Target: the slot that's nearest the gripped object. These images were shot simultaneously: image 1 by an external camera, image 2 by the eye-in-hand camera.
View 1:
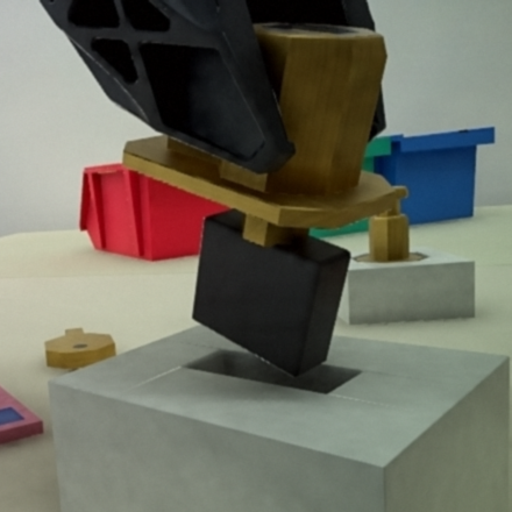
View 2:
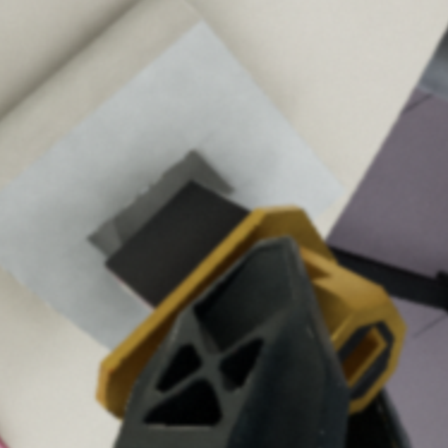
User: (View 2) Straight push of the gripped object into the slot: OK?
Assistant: No. Tilt the gripped object's rear end 19° left, pivoting on its leading end. Roll it 7° counterclockwise, as seen from its rear end. Shift the gripped object 3 mm right. Then guide it straight in.
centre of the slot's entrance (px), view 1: (267, 368)
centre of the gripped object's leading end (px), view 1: (254, 340)
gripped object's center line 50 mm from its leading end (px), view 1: (301, 75)
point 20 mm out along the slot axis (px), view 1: (262, 266)
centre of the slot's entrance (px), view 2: (163, 214)
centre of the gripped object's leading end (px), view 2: (158, 233)
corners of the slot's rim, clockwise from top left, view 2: (88, 238), (196, 147), (236, 188), (131, 275)
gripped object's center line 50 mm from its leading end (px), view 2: (328, 344)
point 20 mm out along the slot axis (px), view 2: (188, 265)
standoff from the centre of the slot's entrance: 5 mm
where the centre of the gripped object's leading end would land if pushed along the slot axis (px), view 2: (152, 221)
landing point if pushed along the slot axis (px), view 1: (255, 366)
